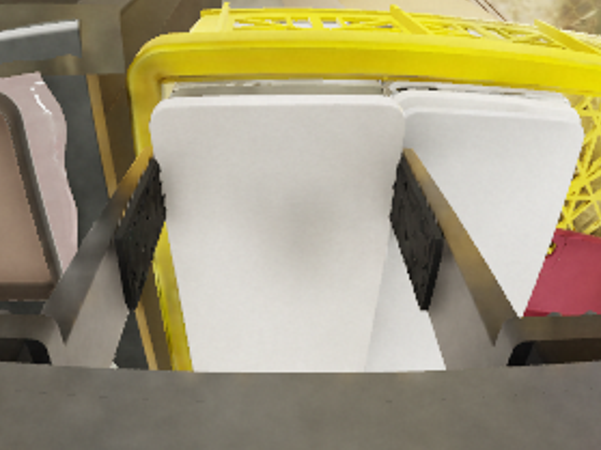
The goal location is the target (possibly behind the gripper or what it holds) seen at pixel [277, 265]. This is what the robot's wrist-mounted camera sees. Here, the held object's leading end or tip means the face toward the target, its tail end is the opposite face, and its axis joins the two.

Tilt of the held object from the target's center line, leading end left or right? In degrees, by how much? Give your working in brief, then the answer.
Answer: Leading end at (278, 290)
10 mm back along its center line: (278, 310)
If it were straight, that would be at (279, 308)
The difference has a component of 0.9 px left
At about 2.77 px/mm, that's 0.9 / 2.77 = 0.3 mm
Its tail end leans asin(0.3 / 10) = 2° that way, so its leading end points right
Answer: 2 degrees right

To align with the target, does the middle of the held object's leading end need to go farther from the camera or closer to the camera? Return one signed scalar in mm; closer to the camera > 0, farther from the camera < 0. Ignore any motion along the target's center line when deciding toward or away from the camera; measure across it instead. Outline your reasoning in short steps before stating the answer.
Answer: Leading end at (278, 290), target at (277, 265)
Gap along the axis ≈ 16.9 mm
Pushed straight on, it lands at (277, 262)
Its miss has a component of 3.2 px closer to the camera
Scale that way ≈ 1.94 px/mm
Offset = 3.2 / 1.94 = 1.6 mm
Answer: -1.6

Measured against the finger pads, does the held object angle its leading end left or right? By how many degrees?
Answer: Hard to tell from this view: somewhere between 6 degrees left and 24 degrees right. I'd look again from closer, or from another side.

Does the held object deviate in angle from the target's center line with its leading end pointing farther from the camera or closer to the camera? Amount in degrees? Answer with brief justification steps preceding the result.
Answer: Leading end at (278, 290)
10 mm back along its center line: (278, 310)
If it were straight, that would be at (279, 308)
The difference has a component of 1.4 px farther from the camera
At about 1.99 px/mm, that's 1.4 / 1.99 = 0.7 mm
Its tail end leans asin(0.7 / 10) = 4° that way, so its leading end points closer to the camera
Answer: 4 degrees closer
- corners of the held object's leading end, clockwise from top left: (147, 98), (404, 95), (354, 402), (203, 402)
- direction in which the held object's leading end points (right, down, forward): [0.02, -0.68, 0.73]
